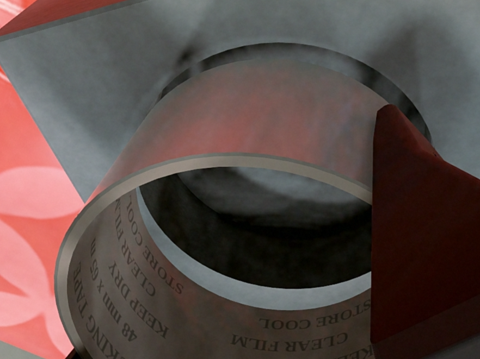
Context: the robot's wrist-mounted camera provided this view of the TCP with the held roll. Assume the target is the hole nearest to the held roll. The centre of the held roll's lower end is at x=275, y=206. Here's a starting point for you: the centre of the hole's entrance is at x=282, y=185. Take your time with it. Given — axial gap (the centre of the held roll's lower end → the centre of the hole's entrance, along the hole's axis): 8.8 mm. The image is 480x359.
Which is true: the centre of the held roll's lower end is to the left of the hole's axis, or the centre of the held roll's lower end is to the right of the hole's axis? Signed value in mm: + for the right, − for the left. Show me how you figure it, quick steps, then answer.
Leading end at x=275, y=206, hole at x=282, y=185
Gap along the axis ≈ 8.8 mm
Pushed straight in, it lands at x=277, y=187
Its miss has a component of 4.6 px to the left
Scale that way ≈ 3.54 px/mm
Offset = 4.6 / 3.54 = 1.3 mm
So: -1.3
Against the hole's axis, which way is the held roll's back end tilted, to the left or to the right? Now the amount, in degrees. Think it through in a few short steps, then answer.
Leading end at x=275, y=206
30 mm back along its center line: x=261, y=281
If it were straight, that would be at x=263, y=288
The difference has a component of 3.5 px to the left
At about 4.4 px/mm, that's 3.5 / 4.4 = 0.8 mm
Its back end leans asin(0.8 / 30) = 2° that way, so its leading end points to the right
So: 2° left
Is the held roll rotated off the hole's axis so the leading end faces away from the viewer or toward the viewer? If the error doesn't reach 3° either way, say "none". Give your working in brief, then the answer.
Leading end at x=275, y=206
30 mm back along its center line: x=261, y=281
If it were straight, that would be at x=263, y=288
The difference has a component of 6.8 px toward the viewer
At about 3.03 px/mm, that's 6.8 / 3.03 = 2.2 mm
Its back end leans asin(2.2 / 30) = 4° that way, so its leading end points away from the viewer
So: away
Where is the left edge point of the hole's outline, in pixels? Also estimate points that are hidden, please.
x=135, y=166
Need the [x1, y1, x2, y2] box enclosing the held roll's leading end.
[127, 59, 432, 316]
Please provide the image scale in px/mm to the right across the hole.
3.5
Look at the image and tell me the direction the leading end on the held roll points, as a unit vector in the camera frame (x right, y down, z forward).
[0.12, -0.55, 0.83]
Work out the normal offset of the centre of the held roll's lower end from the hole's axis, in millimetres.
1.5
